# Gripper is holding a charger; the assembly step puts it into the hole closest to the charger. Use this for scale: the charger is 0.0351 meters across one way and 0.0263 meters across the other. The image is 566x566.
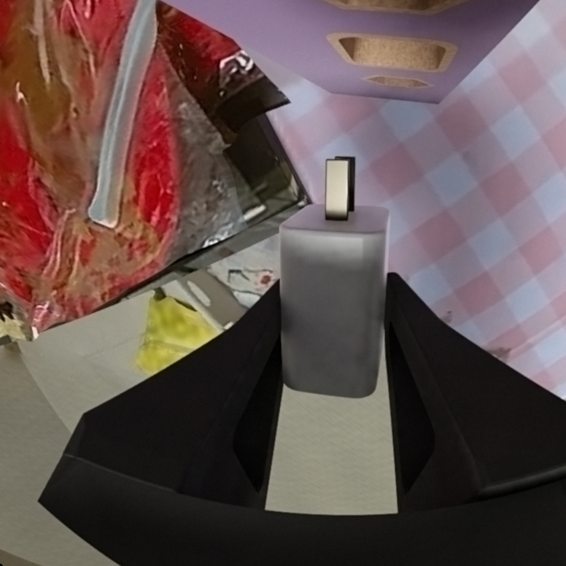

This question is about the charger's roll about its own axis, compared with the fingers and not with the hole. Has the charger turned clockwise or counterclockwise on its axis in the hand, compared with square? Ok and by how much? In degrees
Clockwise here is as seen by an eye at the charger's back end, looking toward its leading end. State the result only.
9° counterclockwise

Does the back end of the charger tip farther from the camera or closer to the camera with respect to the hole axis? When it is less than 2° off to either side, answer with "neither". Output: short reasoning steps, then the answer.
Leading end at (341, 157)
50 mm back along its center line: (337, 325)
If it were straight, that would be at (320, 322)
The difference has a component of 0.8 px closer to the camera
At about 1.6 px/mm, that's 0.8 / 1.6 = 0.5 mm
Its back end leans asin(0.5 / 50) = 1° that way, so its leading end points farther from the camera
Final answer: neither

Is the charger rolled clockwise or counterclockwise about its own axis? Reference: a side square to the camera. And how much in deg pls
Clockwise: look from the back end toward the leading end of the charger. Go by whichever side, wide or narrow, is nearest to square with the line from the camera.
9° counterclockwise

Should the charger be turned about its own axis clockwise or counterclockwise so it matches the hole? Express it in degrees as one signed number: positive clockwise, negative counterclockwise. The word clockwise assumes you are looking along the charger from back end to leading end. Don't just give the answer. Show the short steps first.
Across its leading end, its midline runs from (330, 157) to (352, 157)
Matched to the hole, that would run from (330, 157) to (352, 157)
So it's rolled about 0°
Final answer: 0

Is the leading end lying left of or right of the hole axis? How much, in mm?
11.3 mm left

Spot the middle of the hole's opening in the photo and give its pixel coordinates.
(393, 55)

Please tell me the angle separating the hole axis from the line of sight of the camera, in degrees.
78

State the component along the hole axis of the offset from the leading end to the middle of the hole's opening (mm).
29.8

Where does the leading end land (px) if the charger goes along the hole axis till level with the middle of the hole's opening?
(353, 48)
